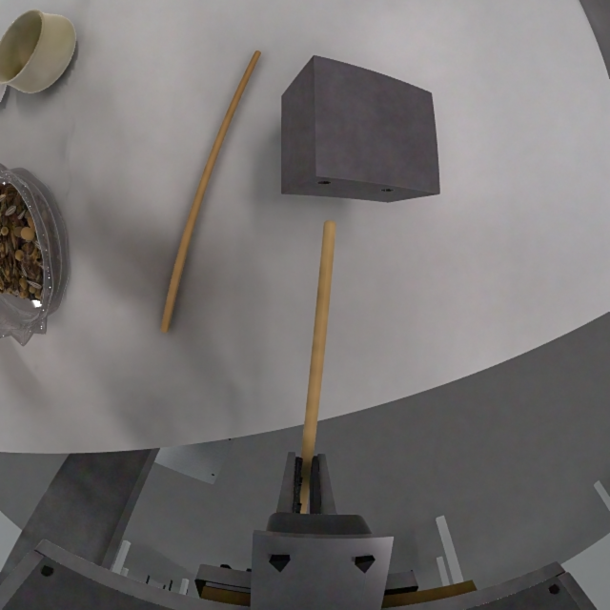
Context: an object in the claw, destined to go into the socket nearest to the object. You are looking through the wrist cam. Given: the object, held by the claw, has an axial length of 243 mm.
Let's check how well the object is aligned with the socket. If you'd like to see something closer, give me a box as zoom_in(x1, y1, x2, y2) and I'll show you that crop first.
zoom_in(250, 160, 390, 300)
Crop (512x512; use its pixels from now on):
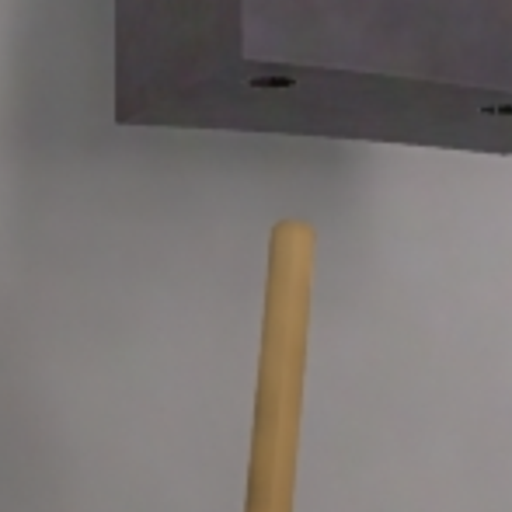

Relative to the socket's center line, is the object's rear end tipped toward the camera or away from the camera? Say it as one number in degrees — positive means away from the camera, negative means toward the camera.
+3

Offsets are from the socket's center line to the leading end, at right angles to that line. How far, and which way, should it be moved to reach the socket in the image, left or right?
2.4 mm left

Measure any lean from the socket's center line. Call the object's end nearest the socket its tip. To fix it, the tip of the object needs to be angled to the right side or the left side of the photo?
It needs to be angled to the left side.

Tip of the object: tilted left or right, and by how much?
Right by 5°

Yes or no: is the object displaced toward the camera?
Yes

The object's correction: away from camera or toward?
Away from the camera.
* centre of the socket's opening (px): (270,82)
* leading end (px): (294,221)
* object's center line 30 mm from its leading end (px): (270,494)
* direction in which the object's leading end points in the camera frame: [0.08, -0.97, -0.24]
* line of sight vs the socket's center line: 78°
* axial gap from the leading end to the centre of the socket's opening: 16.8 mm
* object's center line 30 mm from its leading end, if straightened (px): (294,497)
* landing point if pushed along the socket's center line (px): (292,69)
